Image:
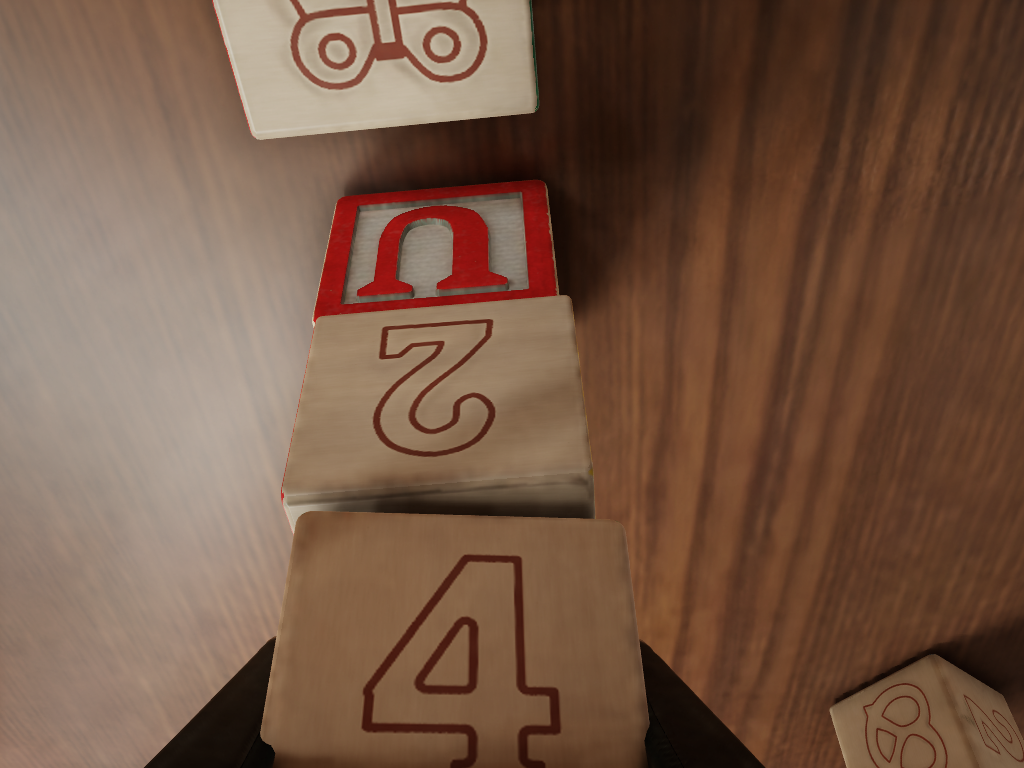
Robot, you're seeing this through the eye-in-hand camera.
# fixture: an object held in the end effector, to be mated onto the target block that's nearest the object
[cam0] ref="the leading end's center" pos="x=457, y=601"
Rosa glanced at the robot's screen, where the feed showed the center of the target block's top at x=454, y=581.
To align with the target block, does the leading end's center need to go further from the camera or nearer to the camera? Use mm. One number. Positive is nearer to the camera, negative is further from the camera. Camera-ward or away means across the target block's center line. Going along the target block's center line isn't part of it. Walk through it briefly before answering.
Leading end at x=457, y=601, target block at x=454, y=581
Gap along the axis ≈ 3.7 mm
Pushed straight on, it lands at x=458, y=572
Its miss has a component of 9.1 px nearer to the camera
Scale that way ≈ 5.99 px/mm
Offset = 9.1 / 5.99 = 1.5 mm
Answer: -1.5
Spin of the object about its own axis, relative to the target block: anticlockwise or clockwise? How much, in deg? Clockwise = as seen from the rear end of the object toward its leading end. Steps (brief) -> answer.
Across its leading end, its midline runs from x=308, y=597 to x=604, y=604
Matched to the target block, that would run from x=311, y=610 to x=606, y=592
So it's rolled about 9° clockwise
Answer: 9° clockwise
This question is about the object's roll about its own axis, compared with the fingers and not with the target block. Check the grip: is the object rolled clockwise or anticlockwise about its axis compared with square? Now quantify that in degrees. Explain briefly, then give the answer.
Across its leading end, its midline runs from x=308, y=597 to x=604, y=604
Square in the fingers, that would run from x=308, y=598 to x=604, y=604
So it's rolled about 0°
Answer: 0°
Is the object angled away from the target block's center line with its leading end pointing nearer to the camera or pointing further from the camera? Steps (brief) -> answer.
If it were straight, the object would be seen about 54° from end-on
It's seen about 58° from end-on
Its rear end leans 58 - 54 = 4° further from the camera, so its leading end points nearer to the camera
Answer: nearer
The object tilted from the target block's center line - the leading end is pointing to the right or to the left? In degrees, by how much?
0°
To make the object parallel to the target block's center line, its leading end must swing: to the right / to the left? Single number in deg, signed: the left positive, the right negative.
0
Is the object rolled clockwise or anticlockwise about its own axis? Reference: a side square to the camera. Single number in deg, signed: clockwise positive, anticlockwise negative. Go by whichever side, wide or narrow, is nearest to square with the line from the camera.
1
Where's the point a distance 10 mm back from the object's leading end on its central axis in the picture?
x=455, y=694
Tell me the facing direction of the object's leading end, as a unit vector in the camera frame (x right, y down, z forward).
[-0.02, -0.71, 0.70]
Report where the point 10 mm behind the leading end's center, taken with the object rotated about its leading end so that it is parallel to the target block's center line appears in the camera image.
x=456, y=690
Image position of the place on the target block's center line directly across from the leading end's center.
x=453, y=610
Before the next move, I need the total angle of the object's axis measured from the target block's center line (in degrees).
4
